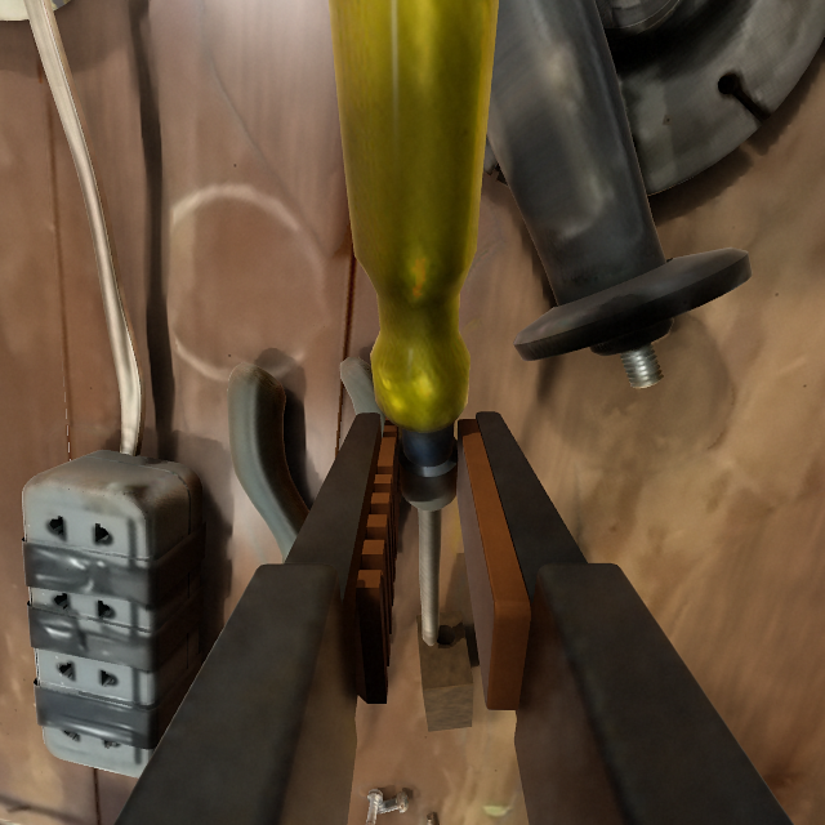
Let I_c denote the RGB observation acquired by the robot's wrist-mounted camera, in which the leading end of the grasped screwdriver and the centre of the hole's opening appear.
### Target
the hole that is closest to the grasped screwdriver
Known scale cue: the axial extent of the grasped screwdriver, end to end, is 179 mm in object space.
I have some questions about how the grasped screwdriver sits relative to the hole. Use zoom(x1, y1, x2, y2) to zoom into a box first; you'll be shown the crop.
zoom(340, 570, 470, 700)
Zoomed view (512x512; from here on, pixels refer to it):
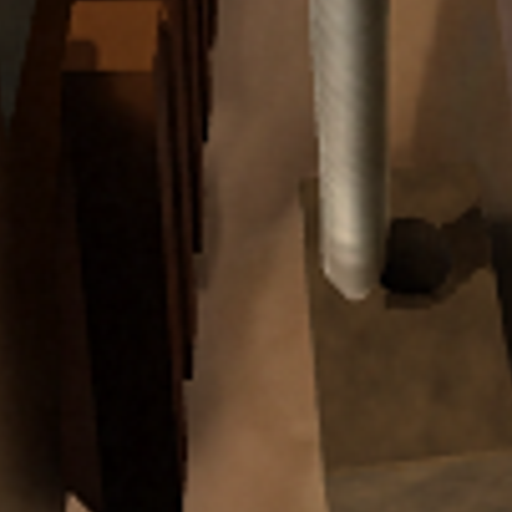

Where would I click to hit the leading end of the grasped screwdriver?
(354, 288)

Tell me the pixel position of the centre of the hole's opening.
(408, 256)

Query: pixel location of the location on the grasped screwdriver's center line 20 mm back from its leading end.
(357, 170)

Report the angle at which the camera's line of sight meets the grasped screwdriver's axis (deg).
21

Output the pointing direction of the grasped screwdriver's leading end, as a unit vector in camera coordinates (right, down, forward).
[0.02, 0.76, 0.65]

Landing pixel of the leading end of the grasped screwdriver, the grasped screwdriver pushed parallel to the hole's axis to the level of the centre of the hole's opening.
(358, 328)

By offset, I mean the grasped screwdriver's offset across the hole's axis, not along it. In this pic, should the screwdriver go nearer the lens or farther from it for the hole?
Farther

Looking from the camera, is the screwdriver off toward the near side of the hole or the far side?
Near side

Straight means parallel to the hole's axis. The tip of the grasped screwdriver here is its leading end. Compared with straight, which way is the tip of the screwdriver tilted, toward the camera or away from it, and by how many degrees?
Away from the camera, 3°
